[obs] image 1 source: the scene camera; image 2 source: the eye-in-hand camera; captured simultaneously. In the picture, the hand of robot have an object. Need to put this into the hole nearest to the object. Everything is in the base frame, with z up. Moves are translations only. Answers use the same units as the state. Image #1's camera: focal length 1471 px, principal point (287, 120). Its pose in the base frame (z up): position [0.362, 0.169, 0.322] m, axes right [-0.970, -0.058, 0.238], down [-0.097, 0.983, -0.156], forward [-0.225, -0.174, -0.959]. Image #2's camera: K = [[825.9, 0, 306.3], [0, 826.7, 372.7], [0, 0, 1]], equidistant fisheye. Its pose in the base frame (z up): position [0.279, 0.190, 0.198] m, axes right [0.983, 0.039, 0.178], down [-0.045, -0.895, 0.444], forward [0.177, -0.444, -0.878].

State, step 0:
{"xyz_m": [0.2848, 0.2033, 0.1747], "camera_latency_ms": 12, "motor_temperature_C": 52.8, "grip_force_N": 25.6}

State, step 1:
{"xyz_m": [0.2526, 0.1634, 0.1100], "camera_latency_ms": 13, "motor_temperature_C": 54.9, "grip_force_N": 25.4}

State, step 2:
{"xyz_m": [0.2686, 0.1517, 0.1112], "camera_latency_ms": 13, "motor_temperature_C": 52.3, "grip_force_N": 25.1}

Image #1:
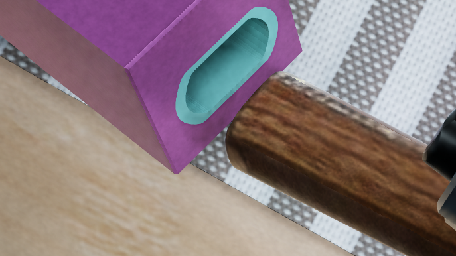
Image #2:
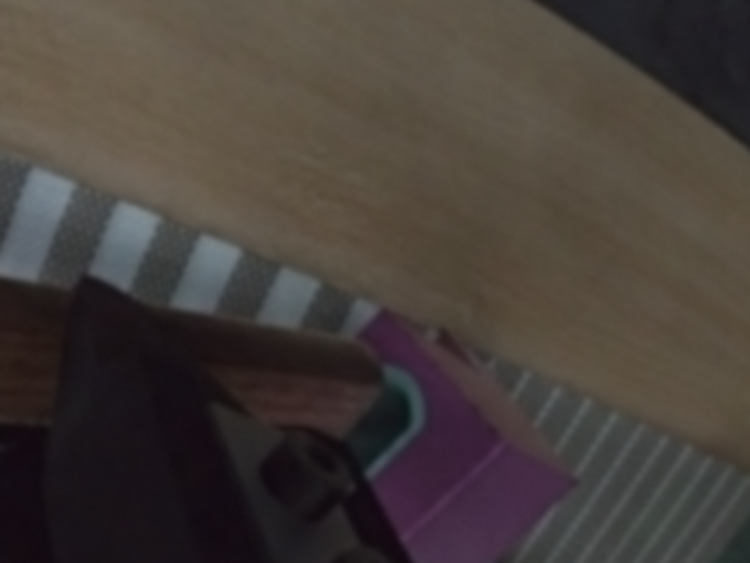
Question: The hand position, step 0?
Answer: [0.2848, 0.2033, 0.1747]
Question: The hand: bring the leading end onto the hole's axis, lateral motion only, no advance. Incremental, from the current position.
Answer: [-0.0012, -0.0037, 0.0025]
